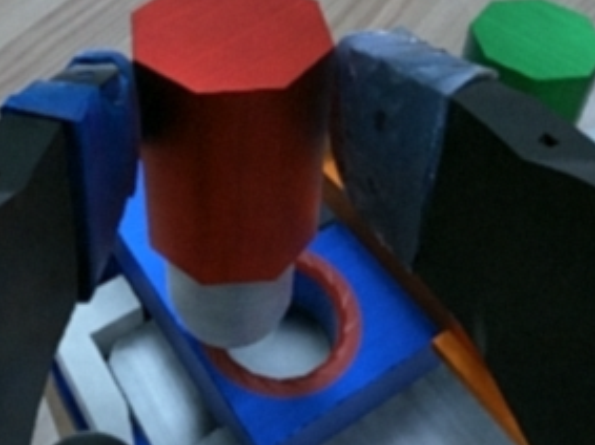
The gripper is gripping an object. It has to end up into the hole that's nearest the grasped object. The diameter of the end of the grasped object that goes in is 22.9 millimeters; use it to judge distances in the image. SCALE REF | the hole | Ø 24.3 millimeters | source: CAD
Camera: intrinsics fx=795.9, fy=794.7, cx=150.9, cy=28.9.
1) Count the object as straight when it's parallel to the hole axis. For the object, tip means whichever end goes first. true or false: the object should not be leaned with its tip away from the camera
false

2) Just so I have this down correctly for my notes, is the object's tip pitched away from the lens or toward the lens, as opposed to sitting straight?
Toward

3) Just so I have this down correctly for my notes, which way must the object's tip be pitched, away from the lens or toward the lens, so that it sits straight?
Away

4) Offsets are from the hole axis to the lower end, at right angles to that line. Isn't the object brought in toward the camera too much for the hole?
Yes

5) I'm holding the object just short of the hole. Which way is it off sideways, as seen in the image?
Left.
